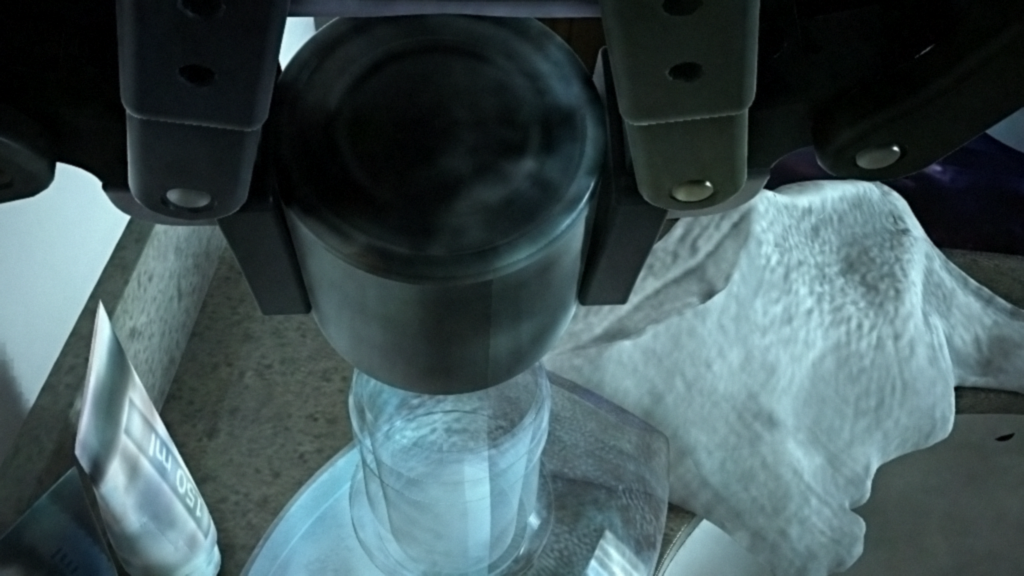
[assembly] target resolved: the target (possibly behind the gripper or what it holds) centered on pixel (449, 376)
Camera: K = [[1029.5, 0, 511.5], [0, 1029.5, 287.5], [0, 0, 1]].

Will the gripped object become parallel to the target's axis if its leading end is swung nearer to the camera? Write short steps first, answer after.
If it were straight, the gripped object would be seen about 42° from end-on
It's seen about 24° from end-on
Its rear end leans 42 - 24 = 18° nearer to the camera, so its leading end points further from the camera
Answer: Yes
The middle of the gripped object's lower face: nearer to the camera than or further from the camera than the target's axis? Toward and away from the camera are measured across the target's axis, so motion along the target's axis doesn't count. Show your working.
Leading end at (444, 266), target at (449, 376)
Gap along the axis ≈ 30.0 mm
Pushed straight on, it lands at (446, 380)
Its miss has a component of 3.3 px nearer to the camera
Scale that way ≈ 4.54 px/mm
Offset = 3.3 / 4.54 = 0.7 mm
Answer: Nearer
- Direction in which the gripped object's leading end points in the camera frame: [-0.05, 0.39, 0.92]
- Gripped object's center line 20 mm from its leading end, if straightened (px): (441, 171)
